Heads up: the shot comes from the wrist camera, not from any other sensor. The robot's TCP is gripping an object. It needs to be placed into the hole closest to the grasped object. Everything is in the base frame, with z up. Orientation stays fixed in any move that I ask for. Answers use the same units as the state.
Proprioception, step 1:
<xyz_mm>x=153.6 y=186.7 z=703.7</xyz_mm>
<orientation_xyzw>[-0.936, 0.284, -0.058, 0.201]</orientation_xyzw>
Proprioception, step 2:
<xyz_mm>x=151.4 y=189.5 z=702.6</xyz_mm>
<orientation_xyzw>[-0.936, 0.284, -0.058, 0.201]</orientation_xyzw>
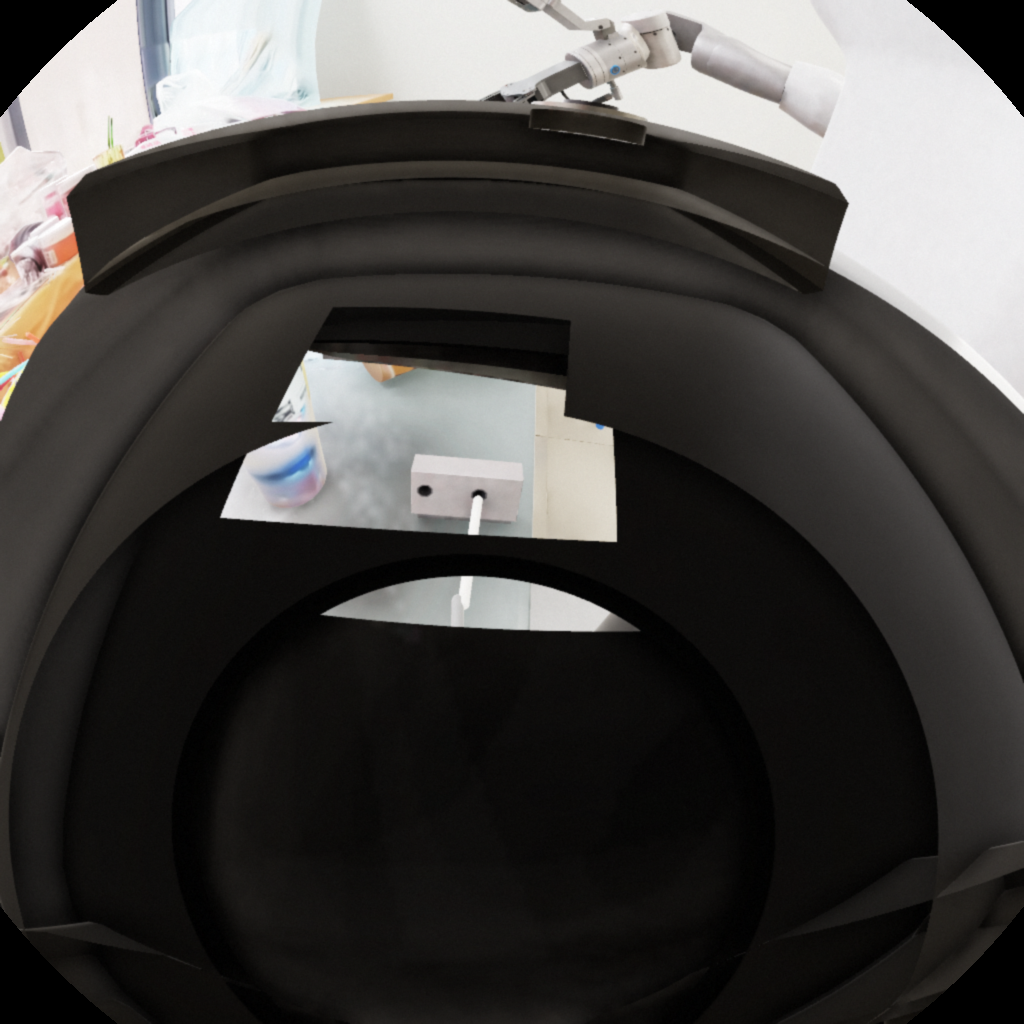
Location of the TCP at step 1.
x=153.6 y=186.7 z=703.7
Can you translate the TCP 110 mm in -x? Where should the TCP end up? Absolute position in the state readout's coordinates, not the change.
x=41.4 y=189.5 z=702.6
